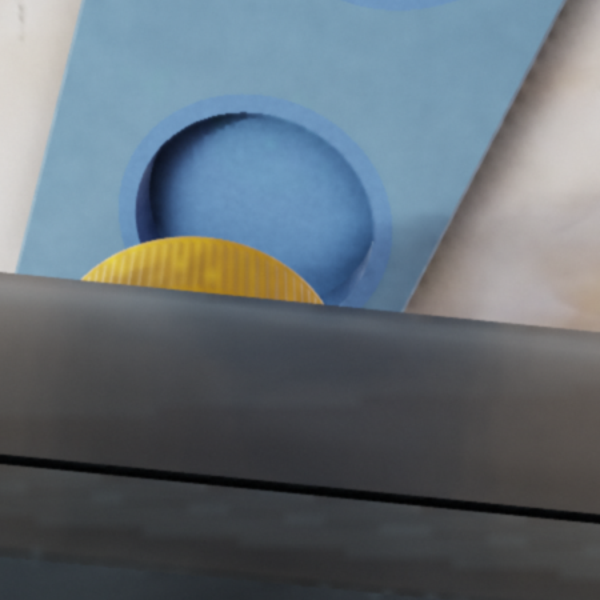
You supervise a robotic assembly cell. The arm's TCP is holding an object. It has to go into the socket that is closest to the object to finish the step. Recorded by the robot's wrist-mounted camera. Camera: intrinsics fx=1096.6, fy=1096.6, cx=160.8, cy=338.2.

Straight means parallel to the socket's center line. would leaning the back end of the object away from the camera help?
yes

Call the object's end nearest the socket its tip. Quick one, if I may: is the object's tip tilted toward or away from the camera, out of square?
Away

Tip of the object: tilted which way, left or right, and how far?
9.8° to the left

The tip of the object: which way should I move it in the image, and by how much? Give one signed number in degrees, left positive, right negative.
-9.8°

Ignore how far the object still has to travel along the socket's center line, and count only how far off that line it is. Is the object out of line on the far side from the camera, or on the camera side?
On the camera side, 2.8 mm.

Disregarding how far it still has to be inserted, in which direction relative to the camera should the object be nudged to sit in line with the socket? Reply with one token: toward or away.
away

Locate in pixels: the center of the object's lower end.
[194, 366]

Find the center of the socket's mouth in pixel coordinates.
[251, 227]

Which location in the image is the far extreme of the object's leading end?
[149, 473]

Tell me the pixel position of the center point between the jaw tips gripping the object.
[191, 392]

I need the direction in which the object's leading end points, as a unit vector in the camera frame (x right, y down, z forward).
[0.08, -0.52, 0.85]

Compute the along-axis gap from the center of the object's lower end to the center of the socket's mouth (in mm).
36.4

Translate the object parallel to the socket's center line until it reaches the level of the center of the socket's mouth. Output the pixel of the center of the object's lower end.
[261, 211]

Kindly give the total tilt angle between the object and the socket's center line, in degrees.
10.9
